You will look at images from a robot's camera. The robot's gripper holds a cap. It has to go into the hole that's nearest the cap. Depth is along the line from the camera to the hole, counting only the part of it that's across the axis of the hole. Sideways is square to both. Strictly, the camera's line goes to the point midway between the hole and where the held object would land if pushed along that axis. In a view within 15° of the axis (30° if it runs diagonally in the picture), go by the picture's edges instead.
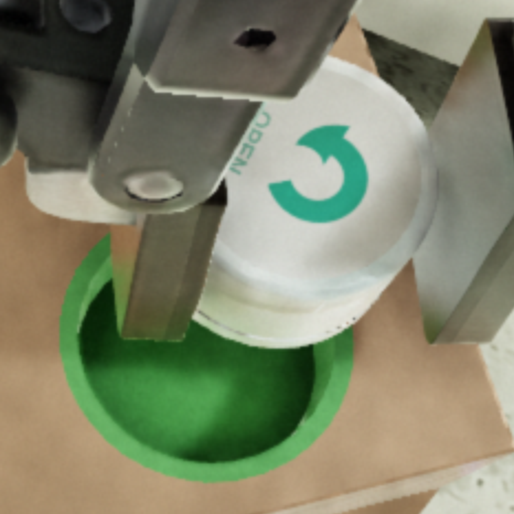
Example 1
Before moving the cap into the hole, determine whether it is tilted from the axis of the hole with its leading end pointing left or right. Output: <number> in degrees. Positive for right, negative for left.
-1
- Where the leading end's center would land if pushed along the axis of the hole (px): (261, 244)
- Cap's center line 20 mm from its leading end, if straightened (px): (295, 178)
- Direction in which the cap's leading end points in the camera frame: [0.02, 0.36, 0.93]
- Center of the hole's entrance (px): (205, 336)
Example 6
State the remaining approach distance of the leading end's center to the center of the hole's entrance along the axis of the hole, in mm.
Hard to tell from nearly end-on: roughly 0 to 20 mm. A side view would help.
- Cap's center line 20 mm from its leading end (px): (298, 177)
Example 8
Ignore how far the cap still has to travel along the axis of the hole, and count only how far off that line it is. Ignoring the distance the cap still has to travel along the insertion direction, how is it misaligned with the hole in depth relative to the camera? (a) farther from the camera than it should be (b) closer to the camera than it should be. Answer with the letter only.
a
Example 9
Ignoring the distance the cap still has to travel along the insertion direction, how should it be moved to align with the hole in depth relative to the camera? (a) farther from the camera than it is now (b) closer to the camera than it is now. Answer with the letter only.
b
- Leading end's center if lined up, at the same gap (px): (211, 325)
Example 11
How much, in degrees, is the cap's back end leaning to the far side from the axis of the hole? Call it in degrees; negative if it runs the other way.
1
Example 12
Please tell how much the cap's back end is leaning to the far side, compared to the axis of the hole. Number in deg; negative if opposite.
1
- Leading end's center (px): (268, 230)
